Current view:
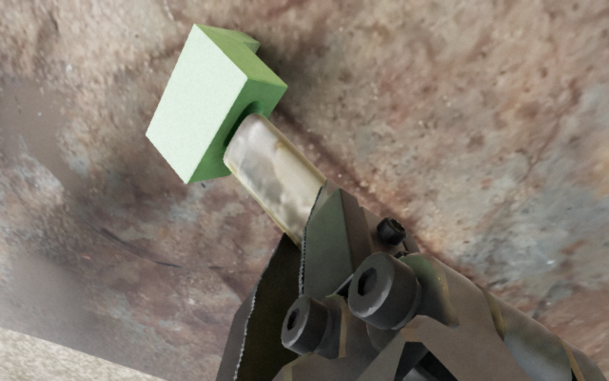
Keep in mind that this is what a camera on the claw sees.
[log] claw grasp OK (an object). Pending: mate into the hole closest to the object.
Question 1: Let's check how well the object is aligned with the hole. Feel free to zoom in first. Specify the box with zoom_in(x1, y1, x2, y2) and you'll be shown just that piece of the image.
zoom_in(170, 80, 340, 250)
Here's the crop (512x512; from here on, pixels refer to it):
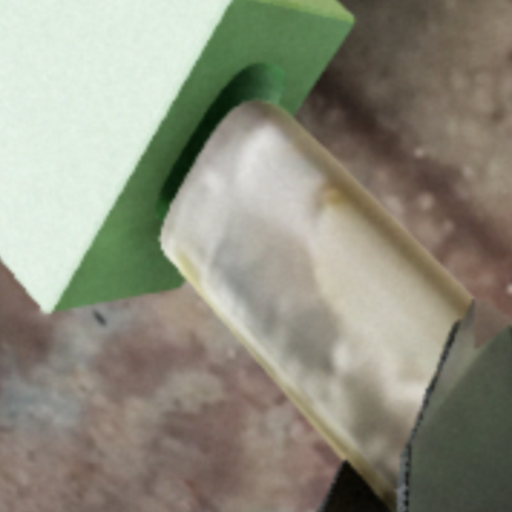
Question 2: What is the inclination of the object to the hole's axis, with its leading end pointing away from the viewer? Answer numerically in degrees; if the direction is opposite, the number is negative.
7
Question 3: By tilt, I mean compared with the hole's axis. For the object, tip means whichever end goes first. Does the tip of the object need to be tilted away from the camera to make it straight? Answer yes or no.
no
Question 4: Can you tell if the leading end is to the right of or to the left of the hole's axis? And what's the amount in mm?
left, 2.8 mm
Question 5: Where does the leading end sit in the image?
x=215, y=176
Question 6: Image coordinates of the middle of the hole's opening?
x=219, y=147
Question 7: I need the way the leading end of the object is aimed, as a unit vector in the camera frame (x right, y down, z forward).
[-0.65, -0.67, 0.35]
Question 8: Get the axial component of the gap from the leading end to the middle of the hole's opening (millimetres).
2.5 mm
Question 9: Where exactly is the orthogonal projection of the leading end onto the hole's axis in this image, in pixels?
x=232, y=160
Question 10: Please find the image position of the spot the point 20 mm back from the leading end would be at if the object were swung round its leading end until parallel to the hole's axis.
x=319, y=289
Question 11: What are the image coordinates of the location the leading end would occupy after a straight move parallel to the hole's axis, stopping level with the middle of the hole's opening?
x=203, y=163
